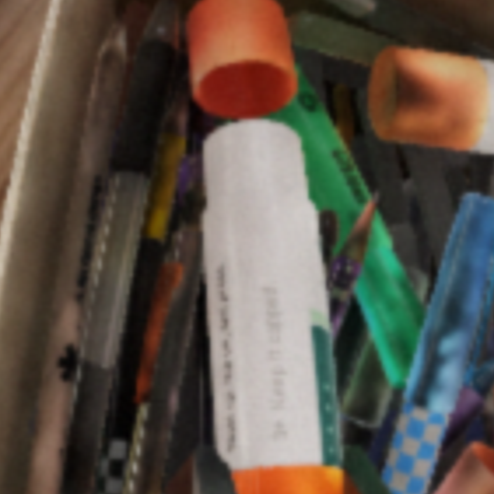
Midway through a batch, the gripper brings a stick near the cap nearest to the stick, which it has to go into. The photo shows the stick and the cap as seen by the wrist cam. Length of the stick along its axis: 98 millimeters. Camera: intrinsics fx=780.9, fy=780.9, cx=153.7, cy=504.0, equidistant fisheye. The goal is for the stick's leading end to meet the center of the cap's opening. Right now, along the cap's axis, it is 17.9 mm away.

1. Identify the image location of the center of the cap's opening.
[245, 90]
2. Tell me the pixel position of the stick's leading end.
[251, 146]
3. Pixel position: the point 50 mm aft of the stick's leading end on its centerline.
[270, 340]
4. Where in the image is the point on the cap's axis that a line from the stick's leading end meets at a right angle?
[252, 147]
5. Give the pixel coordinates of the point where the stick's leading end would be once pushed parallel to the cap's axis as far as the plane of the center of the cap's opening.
[244, 89]
